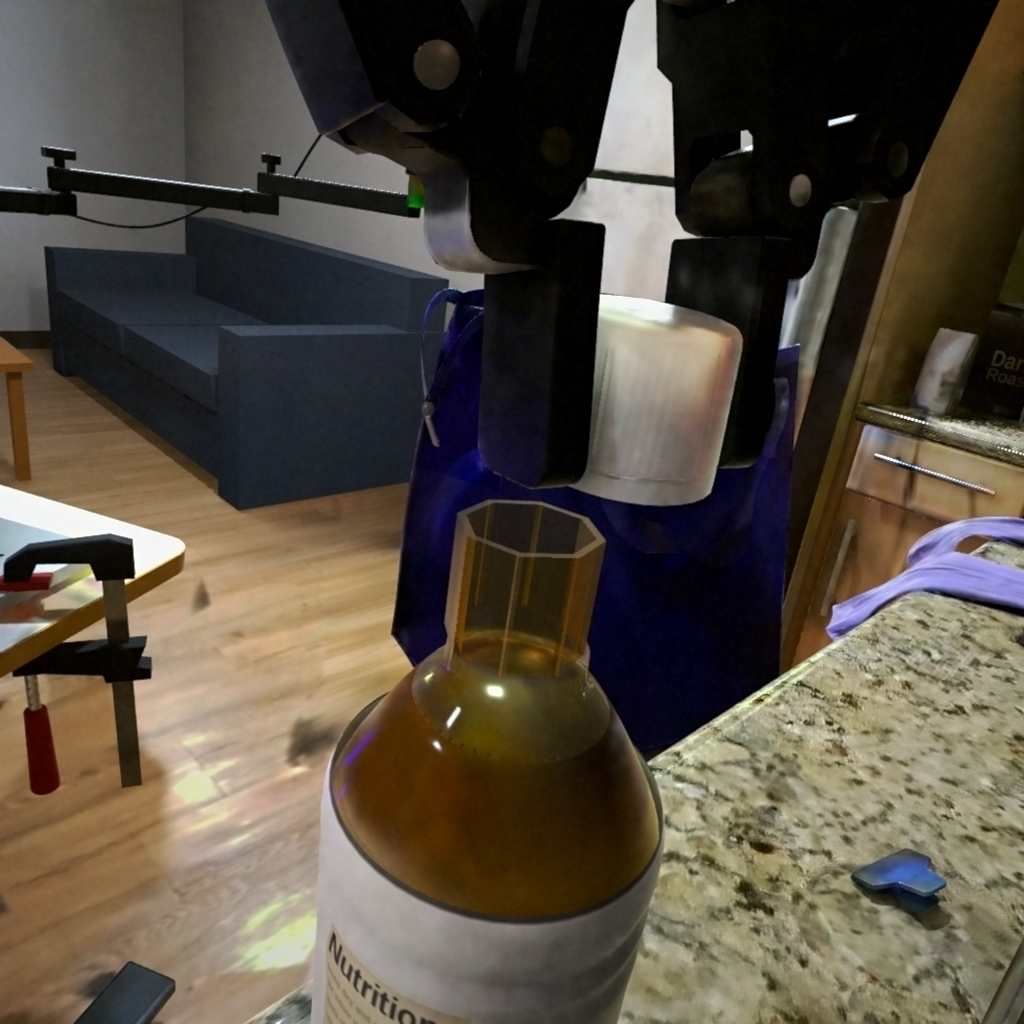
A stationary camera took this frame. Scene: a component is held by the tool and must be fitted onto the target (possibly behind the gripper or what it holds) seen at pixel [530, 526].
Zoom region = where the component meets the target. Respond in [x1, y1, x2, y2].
[380, 300, 830, 750]
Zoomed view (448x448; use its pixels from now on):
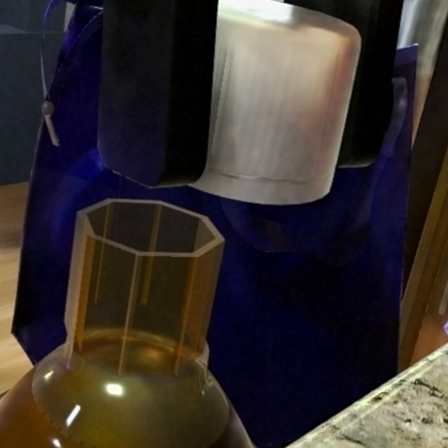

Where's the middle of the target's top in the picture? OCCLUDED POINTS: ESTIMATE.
(150, 225)

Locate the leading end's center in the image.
(239, 165)

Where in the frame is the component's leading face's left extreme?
(148, 149)

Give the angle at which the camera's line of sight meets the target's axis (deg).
68°

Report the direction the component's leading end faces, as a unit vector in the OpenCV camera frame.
[-0.14, 0.90, 0.41]

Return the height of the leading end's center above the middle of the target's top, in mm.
11.9 mm

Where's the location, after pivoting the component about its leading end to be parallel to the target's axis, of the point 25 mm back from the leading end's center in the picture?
(269, 13)

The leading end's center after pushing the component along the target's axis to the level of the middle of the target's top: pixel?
(226, 230)

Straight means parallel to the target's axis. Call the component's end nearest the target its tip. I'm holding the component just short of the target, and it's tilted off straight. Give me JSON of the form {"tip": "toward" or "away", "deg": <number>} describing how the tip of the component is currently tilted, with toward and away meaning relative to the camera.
{"tip": "away", "deg": 3}

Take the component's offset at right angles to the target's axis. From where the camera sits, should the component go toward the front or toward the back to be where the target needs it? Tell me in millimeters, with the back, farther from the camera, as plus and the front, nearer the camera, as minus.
-3.7 mm

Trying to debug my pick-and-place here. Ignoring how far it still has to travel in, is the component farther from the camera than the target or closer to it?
Farther

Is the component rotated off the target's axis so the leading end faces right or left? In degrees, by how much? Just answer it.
left, 1°
